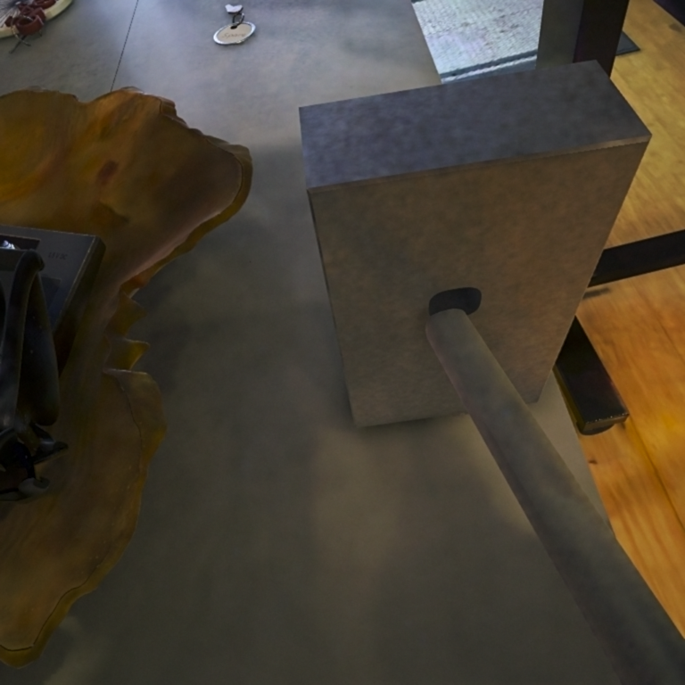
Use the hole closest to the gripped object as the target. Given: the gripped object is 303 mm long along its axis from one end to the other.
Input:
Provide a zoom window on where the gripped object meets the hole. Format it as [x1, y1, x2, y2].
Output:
[360, 250, 580, 470]
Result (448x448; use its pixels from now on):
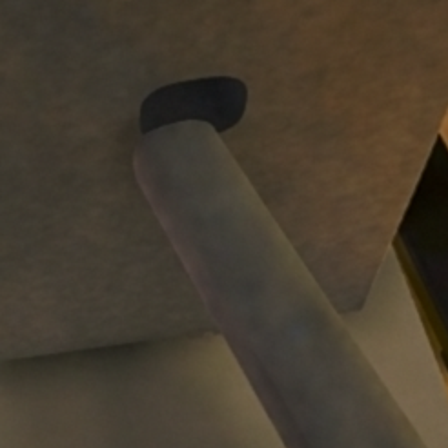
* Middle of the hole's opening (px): [192, 110]
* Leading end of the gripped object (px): [171, 148]
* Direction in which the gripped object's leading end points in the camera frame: [-0.20, -0.62, 0.76]
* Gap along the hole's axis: 5.3 mm
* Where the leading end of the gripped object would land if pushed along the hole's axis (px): [162, 115]

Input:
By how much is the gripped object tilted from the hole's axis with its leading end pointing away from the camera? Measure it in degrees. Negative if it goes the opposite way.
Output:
13

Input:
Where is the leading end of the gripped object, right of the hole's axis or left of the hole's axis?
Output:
Left
